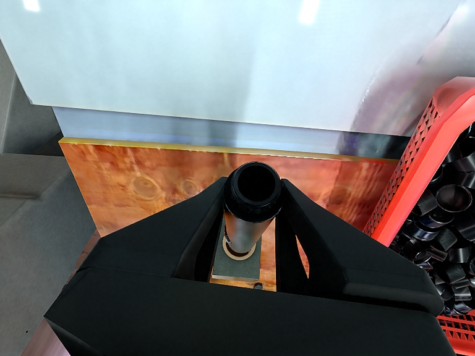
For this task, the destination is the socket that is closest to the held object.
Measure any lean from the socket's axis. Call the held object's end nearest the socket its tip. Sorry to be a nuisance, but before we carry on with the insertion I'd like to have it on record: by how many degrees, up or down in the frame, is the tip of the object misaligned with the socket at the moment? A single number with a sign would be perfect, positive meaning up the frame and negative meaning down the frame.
+4°
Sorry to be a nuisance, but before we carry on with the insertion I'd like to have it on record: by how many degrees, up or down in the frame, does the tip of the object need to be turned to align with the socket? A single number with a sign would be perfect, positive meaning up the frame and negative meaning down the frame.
-4°
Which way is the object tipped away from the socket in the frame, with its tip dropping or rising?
rising
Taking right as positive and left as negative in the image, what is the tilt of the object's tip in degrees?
4°
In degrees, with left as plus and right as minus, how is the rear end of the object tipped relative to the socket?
+4°
